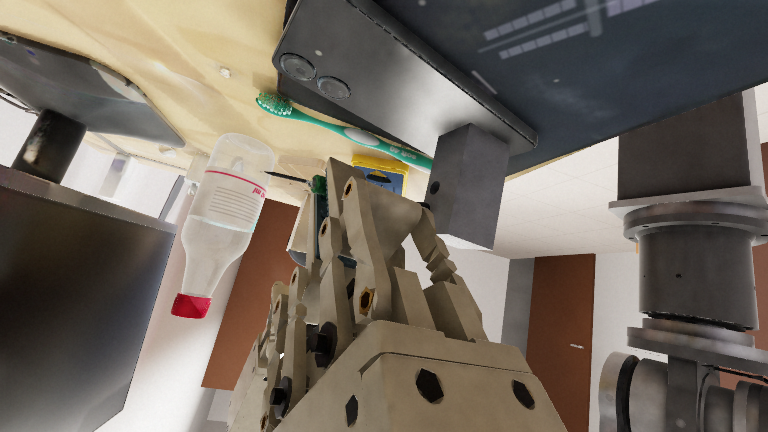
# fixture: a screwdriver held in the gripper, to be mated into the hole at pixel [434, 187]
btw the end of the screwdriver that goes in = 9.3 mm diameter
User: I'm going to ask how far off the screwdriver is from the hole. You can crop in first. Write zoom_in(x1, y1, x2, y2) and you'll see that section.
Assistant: zoom_in(370, 170, 470, 270)
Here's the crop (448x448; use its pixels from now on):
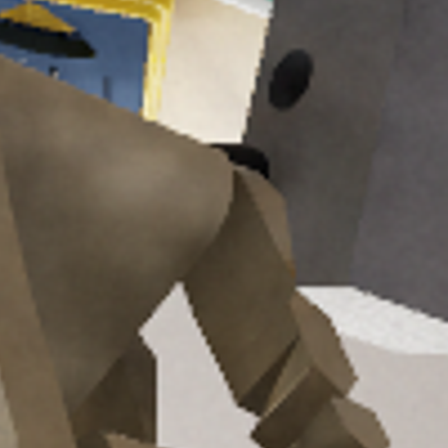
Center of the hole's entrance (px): (290, 79)
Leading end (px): (249, 176)
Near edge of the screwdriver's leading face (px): (270, 185)
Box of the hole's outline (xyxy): [268, 48, 312, 111]
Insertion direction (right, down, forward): [0.84, 0.30, 0.45]
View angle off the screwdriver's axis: 44°
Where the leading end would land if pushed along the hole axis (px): (262, 181)
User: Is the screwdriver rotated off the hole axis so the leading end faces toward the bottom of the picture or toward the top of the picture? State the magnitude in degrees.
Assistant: 5° up
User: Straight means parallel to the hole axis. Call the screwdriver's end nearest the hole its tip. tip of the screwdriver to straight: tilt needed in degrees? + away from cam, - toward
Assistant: -13°
